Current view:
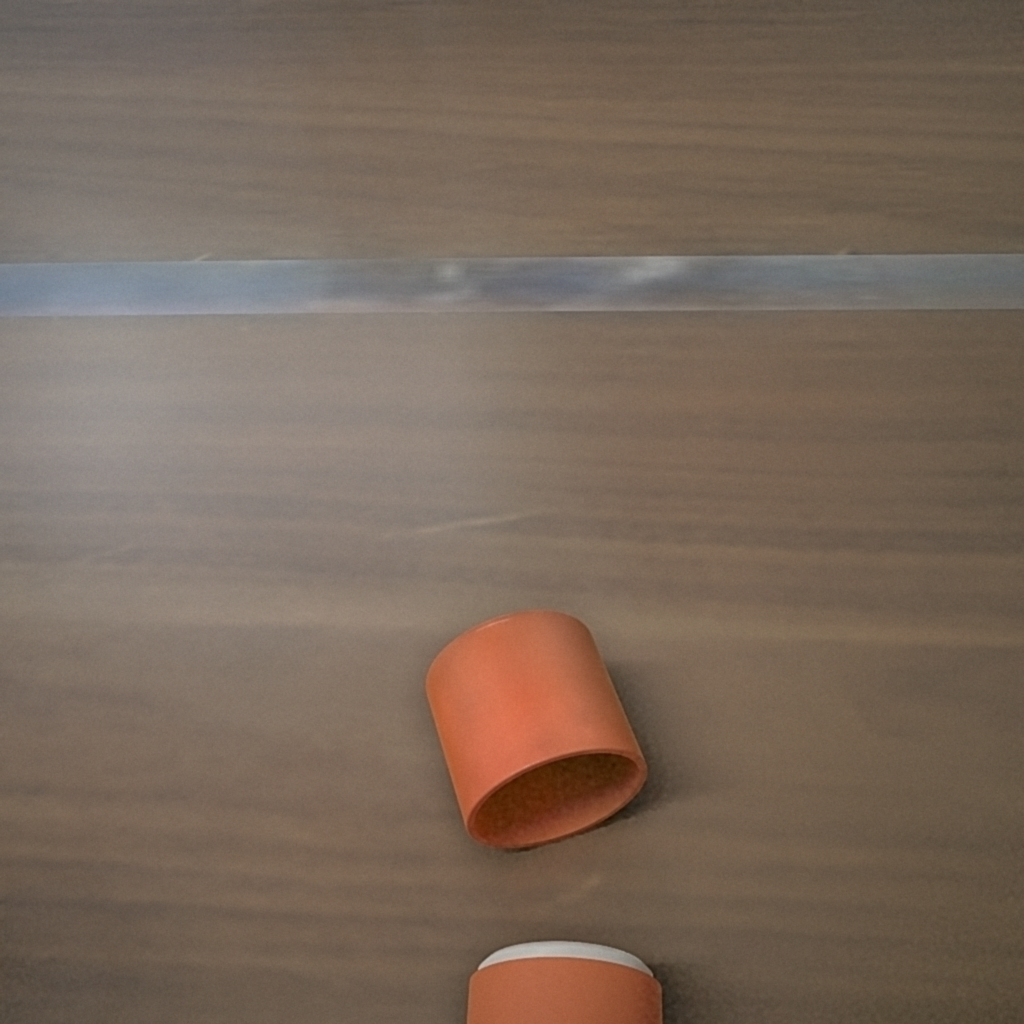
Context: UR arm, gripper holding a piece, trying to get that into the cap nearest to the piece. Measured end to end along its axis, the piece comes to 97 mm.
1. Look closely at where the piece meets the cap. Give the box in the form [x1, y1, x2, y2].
[300, 554, 770, 1024]
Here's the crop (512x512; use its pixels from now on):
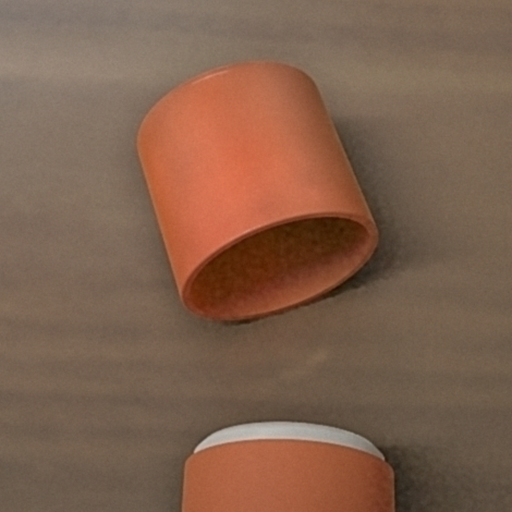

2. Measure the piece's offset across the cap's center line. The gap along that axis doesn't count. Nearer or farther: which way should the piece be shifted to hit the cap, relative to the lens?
Farther

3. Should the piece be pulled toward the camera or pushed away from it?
pushed

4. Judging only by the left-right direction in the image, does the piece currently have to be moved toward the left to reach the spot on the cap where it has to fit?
No

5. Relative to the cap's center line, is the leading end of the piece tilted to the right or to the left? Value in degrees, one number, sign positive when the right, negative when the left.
20

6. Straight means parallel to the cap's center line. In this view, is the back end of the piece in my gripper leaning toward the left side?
Yes
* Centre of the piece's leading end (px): (289, 450)
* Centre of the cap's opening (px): (281, 268)
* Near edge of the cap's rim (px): (268, 228)
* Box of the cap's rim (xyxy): [190, 217, 370, 316]
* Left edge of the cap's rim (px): (190, 301)
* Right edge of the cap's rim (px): (370, 236)
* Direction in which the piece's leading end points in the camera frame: [0.05, -0.79, 0.61]
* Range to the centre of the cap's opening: 17.6 cm
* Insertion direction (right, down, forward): [-0.29, -0.74, 0.61]
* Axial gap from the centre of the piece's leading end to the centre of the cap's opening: 22.6 mm
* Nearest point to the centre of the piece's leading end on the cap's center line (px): (340, 434)
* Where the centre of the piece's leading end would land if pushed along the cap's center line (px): (234, 282)
